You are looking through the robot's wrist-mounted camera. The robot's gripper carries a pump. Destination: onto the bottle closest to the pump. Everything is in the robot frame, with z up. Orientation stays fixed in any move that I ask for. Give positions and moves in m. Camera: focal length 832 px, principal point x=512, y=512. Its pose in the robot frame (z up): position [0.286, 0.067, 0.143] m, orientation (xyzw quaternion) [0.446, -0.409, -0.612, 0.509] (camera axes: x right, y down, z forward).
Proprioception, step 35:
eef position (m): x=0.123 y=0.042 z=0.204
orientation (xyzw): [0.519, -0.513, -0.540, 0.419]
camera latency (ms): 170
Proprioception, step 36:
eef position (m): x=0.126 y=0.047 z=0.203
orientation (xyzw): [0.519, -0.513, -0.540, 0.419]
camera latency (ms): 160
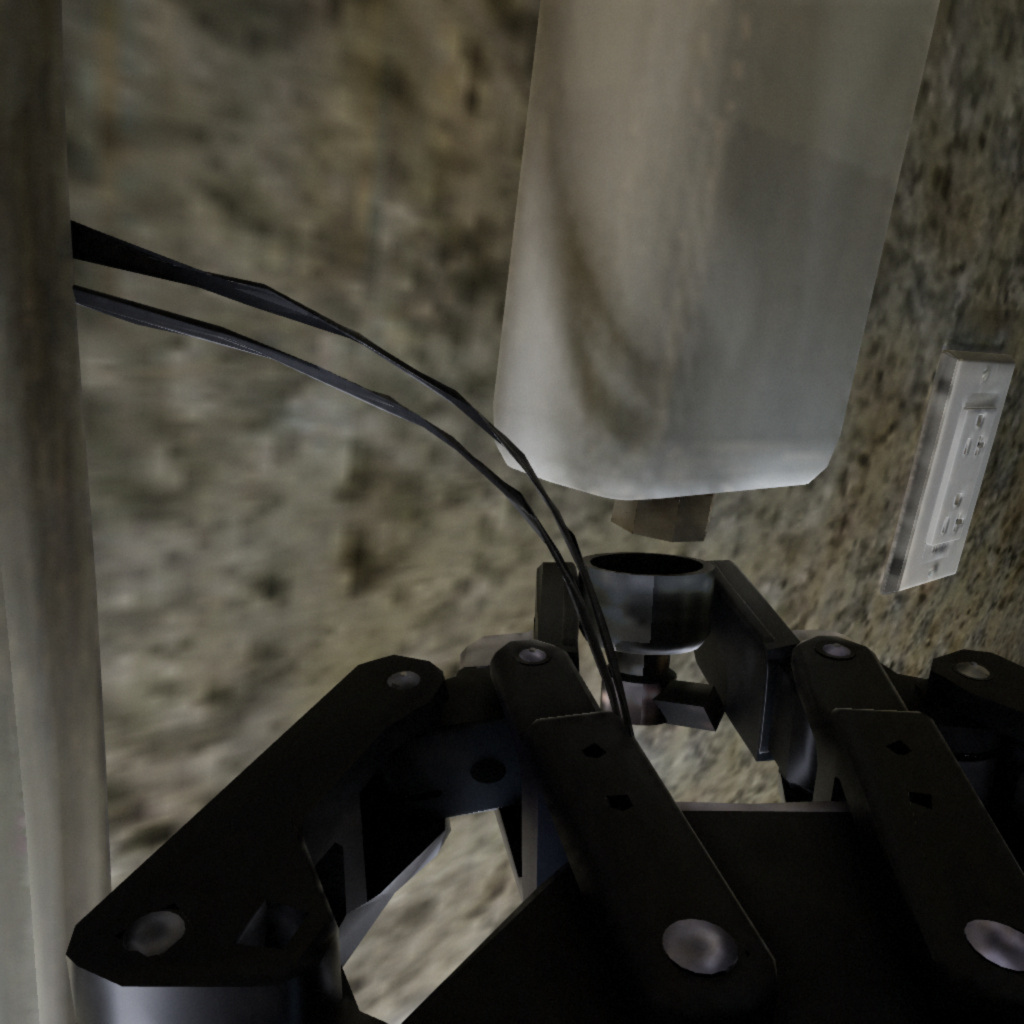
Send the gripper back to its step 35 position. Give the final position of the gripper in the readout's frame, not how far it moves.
x=0.123 y=0.042 z=0.204
